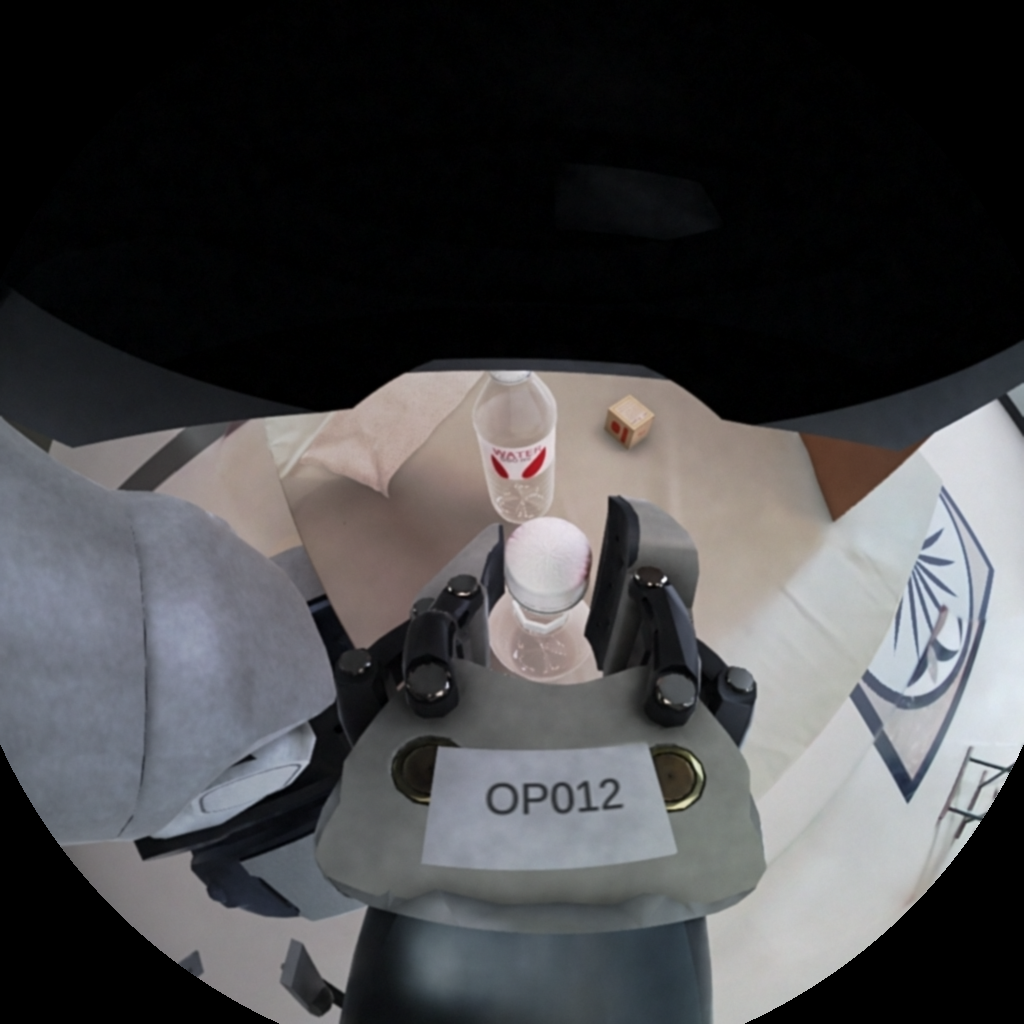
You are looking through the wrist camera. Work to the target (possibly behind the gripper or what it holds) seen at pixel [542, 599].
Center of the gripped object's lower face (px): (547, 575)
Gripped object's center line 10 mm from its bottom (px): (548, 564)
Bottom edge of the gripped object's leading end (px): (549, 615)
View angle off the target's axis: 14 deg
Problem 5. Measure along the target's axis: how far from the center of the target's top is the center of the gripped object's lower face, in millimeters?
Unclear when looking along the axis: about 16 to 35 mm. A look from the side would help.
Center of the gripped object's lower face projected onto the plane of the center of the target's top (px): (545, 593)
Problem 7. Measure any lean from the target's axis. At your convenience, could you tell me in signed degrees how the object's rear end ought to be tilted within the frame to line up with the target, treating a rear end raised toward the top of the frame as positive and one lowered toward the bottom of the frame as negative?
-6°
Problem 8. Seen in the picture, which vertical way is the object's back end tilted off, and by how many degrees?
Up, 6°
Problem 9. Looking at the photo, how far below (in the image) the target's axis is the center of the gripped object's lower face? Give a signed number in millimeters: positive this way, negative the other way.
-2.8
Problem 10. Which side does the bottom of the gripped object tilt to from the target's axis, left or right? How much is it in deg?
0 deg
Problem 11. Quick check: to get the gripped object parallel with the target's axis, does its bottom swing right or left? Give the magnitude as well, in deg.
0 deg
